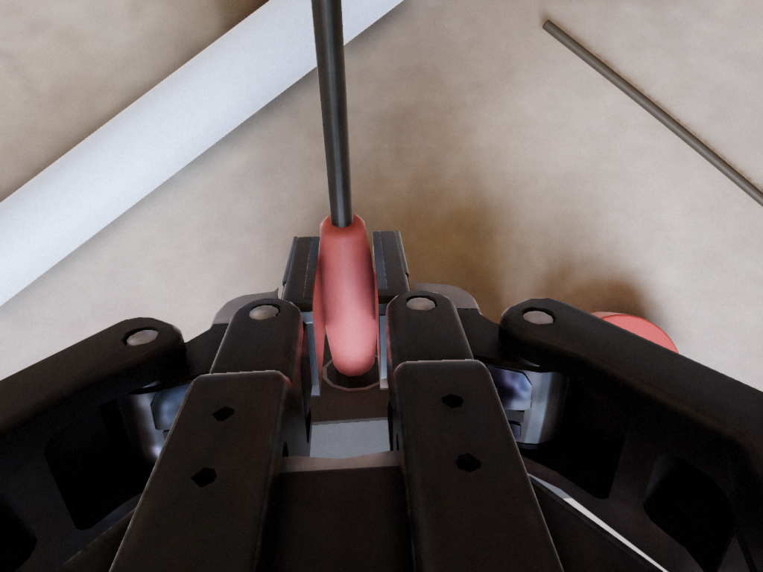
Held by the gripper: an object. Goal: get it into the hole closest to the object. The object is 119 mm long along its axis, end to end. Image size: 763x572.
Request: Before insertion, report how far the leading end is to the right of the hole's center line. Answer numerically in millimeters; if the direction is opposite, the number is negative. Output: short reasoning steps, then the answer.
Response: Leading end at [354, 363], hole at [356, 370]
Gap along the axis ≈ 2.8 mm
Pushed straight in, it lands at [354, 371]
Its miss has a component of 1.3 px to the left
Scale that way ≈ 3.45 px/mm
Offset = 1.3 / 3.45 = 0.4 mm
Answer: -0.4

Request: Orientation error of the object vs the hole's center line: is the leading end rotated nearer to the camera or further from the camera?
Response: Further

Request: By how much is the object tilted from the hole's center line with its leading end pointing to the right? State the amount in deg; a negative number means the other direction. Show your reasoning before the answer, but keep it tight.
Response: Leading end at [354, 363]
50 mm back along its center line: [343, 223]
If it were straight, that would be at [344, 191]
The difference has a component of 2.5 px to the left
At about 4.31 px/mm, that's 2.5 / 4.31 = 0.6 mm
Its tail end leans asin(0.6 / 50) = 1° that way, so its leading end points to the right
Answer: +1
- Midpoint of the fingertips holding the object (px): [348, 270]
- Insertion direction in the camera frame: [0.03, 0.91, 0.42]
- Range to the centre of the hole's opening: 15.0 cm
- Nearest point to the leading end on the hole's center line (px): [355, 361]
